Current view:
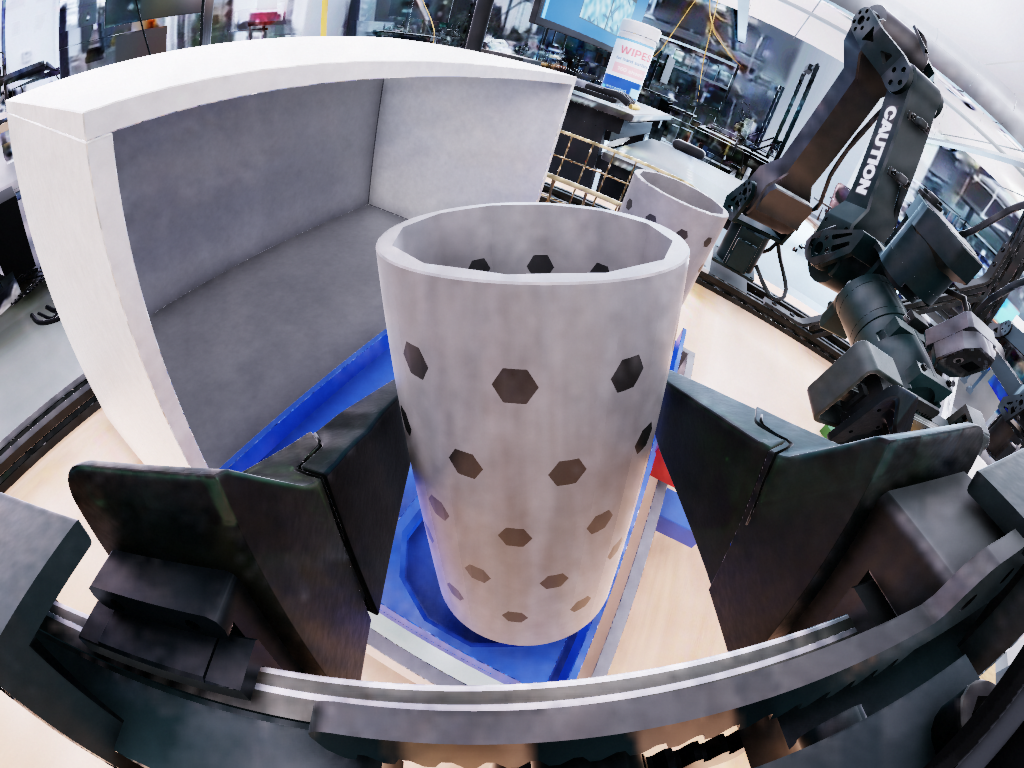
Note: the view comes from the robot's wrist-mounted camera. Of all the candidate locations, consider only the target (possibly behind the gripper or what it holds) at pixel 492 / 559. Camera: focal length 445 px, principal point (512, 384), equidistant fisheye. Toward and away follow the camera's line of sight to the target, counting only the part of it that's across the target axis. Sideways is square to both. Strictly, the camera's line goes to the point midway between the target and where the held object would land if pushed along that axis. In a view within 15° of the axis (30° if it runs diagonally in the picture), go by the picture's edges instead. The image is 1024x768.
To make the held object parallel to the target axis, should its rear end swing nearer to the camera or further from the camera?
nearer
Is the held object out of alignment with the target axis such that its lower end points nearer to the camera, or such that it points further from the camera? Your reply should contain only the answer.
nearer
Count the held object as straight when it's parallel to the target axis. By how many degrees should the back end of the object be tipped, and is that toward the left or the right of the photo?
17.1°, toward the right.
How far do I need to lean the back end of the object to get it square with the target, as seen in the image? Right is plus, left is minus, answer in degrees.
17.1°
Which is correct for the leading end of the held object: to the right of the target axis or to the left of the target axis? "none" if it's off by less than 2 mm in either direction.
right
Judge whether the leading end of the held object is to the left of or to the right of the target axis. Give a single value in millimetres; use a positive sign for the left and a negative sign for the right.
-11.2
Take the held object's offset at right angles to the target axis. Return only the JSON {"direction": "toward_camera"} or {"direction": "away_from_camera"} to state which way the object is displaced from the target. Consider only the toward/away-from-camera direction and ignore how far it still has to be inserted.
{"direction": "toward_camera"}
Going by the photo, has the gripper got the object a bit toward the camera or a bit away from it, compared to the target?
A bit toward the camera, 2.6 mm.
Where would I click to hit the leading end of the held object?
(525, 567)
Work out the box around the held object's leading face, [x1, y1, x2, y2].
[438, 503, 611, 646]
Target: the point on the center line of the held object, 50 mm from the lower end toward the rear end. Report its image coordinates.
(528, 460)
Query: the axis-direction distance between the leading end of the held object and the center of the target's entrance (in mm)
13.5 mm
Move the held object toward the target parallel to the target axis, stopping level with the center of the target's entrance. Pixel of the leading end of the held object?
(515, 581)
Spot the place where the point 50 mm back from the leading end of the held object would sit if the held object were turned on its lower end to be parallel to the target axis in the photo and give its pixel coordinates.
(578, 490)
